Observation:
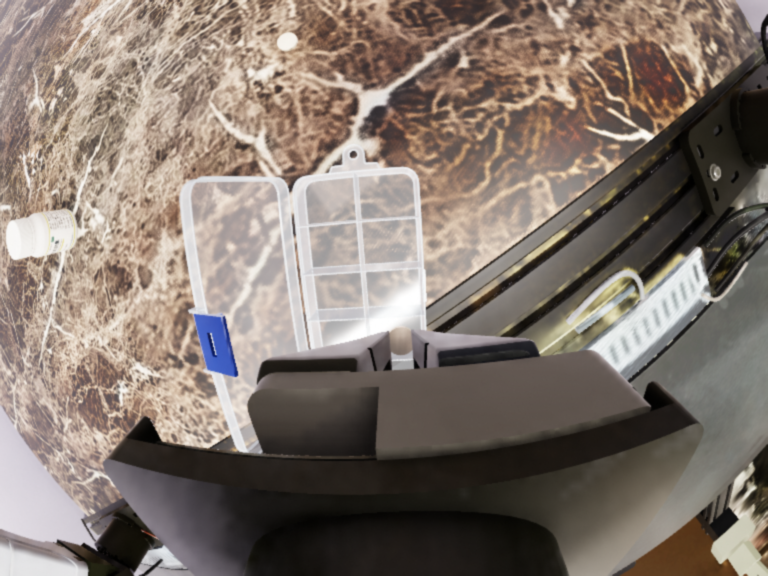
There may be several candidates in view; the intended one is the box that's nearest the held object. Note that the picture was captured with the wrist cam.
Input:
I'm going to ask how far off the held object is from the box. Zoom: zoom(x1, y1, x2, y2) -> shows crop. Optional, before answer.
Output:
zoom(340, 250, 470, 380)
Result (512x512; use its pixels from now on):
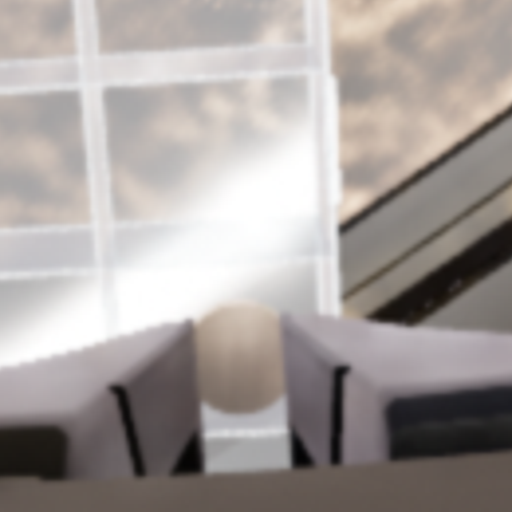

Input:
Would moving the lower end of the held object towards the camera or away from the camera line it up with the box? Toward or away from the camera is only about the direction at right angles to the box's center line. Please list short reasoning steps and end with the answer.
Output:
Leading end at [238, 350], box at [210, 172]
Gap along the axis ≈ 34.0 mm
Pushed straight in, it lands at [234, 247]
Its miss has a component of 75.8 px away from the camera
Scale that way ≈ 7.4 px/mm
Offset = 75.8 / 7.4 = 10.2 mm
Final answer: Towards

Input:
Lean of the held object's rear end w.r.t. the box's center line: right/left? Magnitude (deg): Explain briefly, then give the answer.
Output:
Leading end at [238, 350]
10 mm back along its center line: [242, 379]
If it were straight, that would be at [240, 390]
The difference has a component of 2.0 px right
At about 10.13 px/mm, that's 2.0 / 10.13 = 0.2 mm
Its rear end leans asin(0.2 / 10) = 1° that way, so its leading end points left
Final answer: 1 deg right

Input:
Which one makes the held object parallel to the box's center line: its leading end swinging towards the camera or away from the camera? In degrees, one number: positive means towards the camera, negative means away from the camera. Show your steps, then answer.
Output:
Leading end at [238, 350]
10 mm back along its center line: [242, 379]
If it were straight, that would be at [240, 390]
The difference has a component of 11.0 px towards the camera
At about 9.15 px/mm, that's 11.0 / 9.15 = 1.2 mm
Its rear end leans asin(1.2 / 10) = 7° that way, so its leading end points away from the camera
Final answer: 7

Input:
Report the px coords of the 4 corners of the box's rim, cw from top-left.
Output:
[85, 88], [323, 73], [330, 253], [102, 267]

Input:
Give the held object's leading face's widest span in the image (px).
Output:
113

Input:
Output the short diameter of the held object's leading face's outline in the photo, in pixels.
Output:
107
